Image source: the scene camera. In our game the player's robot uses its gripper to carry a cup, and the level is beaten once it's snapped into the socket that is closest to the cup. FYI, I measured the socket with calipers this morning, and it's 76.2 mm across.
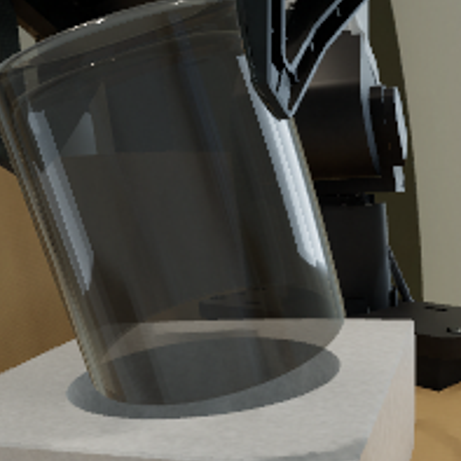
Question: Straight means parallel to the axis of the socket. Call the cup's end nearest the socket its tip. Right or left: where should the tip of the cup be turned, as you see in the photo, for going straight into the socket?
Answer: left
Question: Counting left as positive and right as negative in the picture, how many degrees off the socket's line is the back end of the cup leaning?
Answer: 9.3°
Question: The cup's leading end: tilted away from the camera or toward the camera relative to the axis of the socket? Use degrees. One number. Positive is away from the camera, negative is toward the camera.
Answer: 10.3
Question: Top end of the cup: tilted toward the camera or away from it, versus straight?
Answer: Toward
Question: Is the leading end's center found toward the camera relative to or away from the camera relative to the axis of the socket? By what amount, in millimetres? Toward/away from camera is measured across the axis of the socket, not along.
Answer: Can't tell exactly from this view: somewhere between 2.0 mm toward and 9.0 mm away. A closer look or another angle would help.
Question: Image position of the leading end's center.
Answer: (214, 334)
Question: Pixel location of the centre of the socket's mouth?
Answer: (202, 370)
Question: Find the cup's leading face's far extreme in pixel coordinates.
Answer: (205, 293)
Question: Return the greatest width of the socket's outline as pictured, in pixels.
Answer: 276 px
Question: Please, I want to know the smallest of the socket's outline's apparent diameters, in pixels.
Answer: 76 px
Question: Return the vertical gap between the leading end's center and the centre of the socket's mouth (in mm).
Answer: 9.4 mm
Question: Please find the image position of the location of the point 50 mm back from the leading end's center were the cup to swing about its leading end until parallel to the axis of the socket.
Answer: (191, 153)
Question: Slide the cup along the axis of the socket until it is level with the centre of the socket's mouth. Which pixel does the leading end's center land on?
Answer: (218, 367)
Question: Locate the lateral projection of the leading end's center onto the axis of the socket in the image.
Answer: (198, 337)
